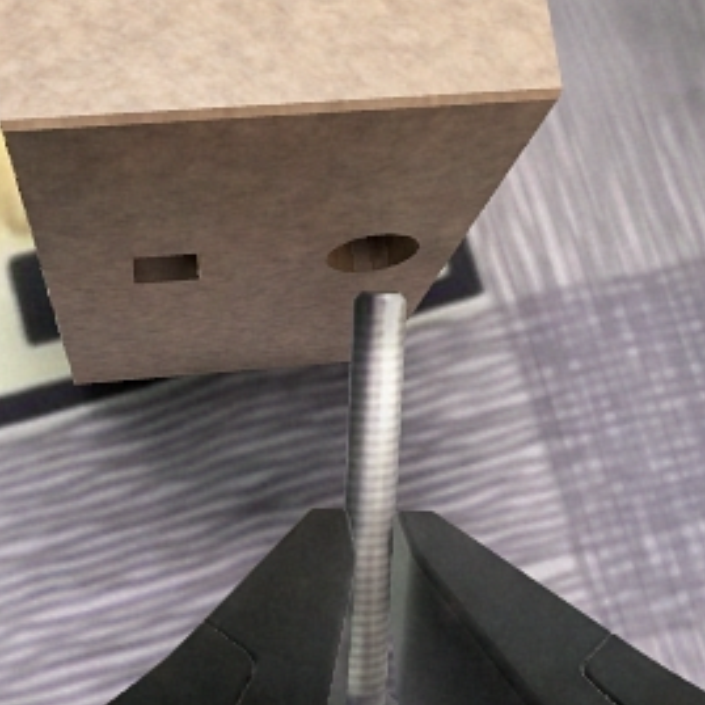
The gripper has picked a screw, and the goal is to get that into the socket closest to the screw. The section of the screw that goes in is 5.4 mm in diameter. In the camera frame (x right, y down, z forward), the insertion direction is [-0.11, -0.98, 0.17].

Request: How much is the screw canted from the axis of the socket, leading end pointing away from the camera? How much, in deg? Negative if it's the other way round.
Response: -23
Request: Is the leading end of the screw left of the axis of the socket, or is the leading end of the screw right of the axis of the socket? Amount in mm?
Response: right, 0.2 mm
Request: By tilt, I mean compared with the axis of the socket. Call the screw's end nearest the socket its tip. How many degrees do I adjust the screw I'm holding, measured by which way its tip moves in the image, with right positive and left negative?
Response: -11°
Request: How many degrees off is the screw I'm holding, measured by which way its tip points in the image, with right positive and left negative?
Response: 11°
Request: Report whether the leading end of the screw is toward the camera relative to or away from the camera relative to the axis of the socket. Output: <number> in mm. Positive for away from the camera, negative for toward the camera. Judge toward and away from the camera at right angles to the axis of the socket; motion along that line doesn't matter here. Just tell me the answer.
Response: 0.1
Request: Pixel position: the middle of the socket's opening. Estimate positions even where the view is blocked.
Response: (372, 253)
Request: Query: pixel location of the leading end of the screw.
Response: (380, 292)
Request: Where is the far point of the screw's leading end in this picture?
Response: (382, 290)
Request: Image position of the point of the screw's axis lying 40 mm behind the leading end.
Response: (362, 654)
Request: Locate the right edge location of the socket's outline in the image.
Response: (420, 245)
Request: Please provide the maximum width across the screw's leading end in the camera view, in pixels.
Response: 54 px
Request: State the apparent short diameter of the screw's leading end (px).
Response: 3 px
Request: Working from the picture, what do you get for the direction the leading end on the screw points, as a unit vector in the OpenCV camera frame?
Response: [0.02, -0.97, -0.24]
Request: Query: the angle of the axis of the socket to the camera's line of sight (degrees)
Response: 68°
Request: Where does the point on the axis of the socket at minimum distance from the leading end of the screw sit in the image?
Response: (377, 292)
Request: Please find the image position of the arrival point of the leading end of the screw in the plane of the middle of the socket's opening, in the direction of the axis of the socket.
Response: (374, 253)
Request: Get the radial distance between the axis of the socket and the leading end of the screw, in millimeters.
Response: 0.3 mm
